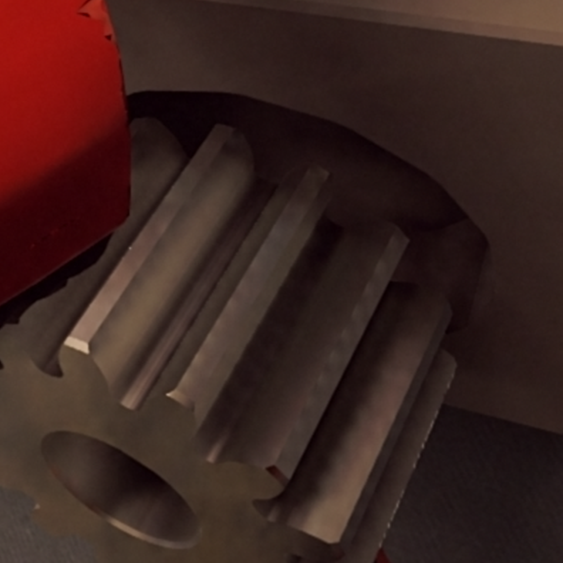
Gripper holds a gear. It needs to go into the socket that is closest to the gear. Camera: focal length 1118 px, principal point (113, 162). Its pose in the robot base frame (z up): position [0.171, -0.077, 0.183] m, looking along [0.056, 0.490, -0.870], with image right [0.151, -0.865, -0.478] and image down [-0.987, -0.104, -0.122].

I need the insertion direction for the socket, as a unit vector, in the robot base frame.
[0.87, 0.00, -0.49]

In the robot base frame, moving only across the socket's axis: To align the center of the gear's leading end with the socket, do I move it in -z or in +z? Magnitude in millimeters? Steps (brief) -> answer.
Move right ≈ 0.3 mm, along [-0.20, -0.91, -0.36]
Move away from the camera ≈ 0.4 mm, along [-0.45, 0.41, -0.79]
z: 0.3 × -0.36 + 0.4 × -0.79 = -0.4 mm
=> -z, 0.4 mm

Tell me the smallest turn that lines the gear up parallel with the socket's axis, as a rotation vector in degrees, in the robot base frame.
[2, -11, 4]

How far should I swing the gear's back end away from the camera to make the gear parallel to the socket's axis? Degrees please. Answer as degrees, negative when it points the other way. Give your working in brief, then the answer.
If it were straight, the gear would be seen about 64° from end-on
It's seen about 57° from end-on
Its back end leans 64 - 57 = 7° towards the camera, so its leading end points away from the camera
=> 7

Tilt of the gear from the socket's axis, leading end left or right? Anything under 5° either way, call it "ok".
right

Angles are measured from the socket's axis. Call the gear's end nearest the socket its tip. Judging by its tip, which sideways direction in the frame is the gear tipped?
Right
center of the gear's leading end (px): (245, 279)
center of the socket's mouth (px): (266, 232)
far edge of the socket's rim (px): (235, 316)
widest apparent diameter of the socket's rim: 452 px
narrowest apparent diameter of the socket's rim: 215 px
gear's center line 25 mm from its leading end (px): (120, 489)
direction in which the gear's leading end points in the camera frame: [0.50, -0.66, 0.56]
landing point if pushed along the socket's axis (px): (264, 229)
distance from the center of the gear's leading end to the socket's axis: 0.5 mm
